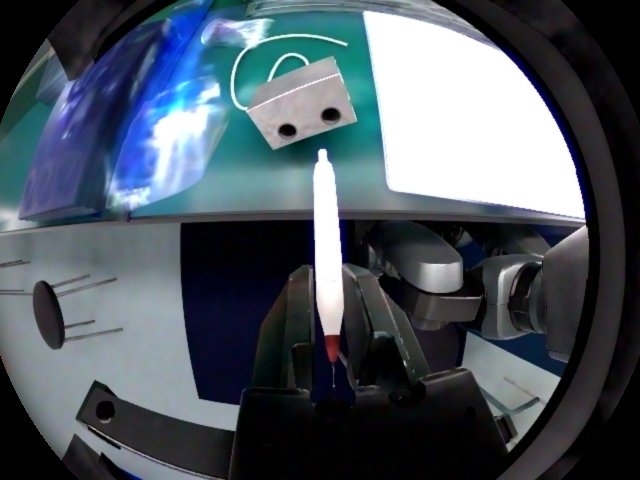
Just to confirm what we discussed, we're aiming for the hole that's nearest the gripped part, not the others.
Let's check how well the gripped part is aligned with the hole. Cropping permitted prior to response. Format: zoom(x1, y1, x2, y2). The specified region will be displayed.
zoom(260, 90, 400, 230)
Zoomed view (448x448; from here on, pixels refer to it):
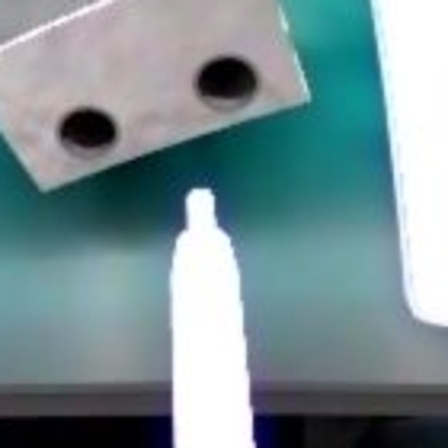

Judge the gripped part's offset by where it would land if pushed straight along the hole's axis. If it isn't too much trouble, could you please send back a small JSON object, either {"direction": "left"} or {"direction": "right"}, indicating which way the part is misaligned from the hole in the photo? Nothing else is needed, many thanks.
{"direction": "left"}

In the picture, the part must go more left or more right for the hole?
More right

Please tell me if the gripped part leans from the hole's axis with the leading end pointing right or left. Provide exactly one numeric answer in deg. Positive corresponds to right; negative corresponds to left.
0

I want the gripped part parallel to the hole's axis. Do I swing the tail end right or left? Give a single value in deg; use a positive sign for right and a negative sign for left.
0
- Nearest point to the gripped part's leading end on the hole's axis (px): (239, 173)
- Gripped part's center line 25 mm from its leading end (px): (205, 288)
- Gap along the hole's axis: 37.3 mm
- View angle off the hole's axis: 29°
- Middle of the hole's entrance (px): (227, 83)
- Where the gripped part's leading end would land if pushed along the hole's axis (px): (194, 105)
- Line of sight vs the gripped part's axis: 40°

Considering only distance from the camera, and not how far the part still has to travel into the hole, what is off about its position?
It is too far from the camera
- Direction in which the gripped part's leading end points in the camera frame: [-0.03, -0.88, 0.48]
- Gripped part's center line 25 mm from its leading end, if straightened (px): (205, 284)
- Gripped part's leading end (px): (200, 198)

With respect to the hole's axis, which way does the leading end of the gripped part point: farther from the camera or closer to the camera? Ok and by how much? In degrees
2° closer

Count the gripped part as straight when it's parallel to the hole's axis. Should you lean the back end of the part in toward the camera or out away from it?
toward
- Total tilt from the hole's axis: 2°
